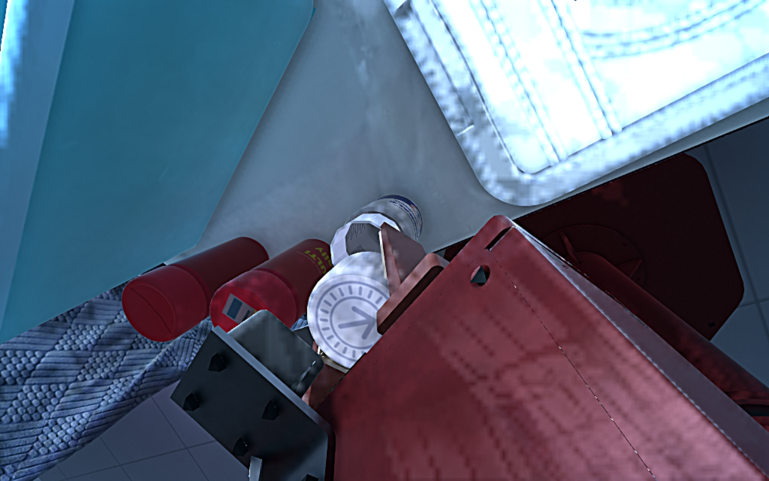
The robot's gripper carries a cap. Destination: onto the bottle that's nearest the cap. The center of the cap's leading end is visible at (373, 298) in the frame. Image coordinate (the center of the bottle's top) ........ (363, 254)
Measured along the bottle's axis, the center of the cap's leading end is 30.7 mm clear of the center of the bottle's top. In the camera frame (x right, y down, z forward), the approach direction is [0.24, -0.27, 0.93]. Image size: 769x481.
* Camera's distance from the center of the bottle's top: 17.7 cm
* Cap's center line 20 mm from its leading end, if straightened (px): (359, 319)
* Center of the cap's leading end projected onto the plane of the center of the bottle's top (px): (387, 274)
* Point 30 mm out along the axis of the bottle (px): (344, 274)
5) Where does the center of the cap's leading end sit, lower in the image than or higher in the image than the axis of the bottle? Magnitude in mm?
Lower, 10.6 mm
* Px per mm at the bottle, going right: 1.7
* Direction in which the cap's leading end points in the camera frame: [0.24, -0.25, 0.94]
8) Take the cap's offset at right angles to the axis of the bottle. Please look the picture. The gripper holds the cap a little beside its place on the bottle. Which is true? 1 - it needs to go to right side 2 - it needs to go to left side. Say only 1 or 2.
2
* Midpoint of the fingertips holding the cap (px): (369, 276)
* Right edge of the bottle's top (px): (398, 257)
